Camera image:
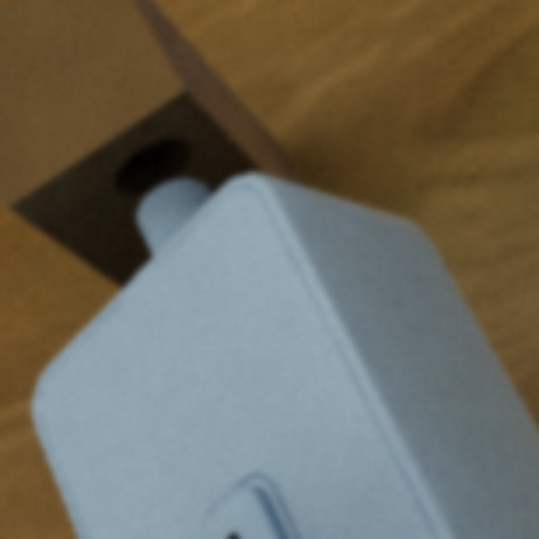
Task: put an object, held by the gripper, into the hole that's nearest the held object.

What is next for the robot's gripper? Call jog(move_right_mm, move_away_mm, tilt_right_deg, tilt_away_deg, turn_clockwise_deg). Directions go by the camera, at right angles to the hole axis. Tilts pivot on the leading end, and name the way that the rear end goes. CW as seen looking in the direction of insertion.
jog(0.2, -4.4, 3, 9, 0)
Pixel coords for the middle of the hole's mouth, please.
[154, 166]
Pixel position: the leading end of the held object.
[171, 202]
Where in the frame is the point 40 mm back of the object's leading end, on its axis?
[303, 478]
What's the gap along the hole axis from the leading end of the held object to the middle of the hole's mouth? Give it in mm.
3.0 mm
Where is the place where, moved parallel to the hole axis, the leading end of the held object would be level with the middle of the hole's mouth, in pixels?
[160, 182]
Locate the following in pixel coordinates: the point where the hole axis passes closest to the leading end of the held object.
[165, 187]
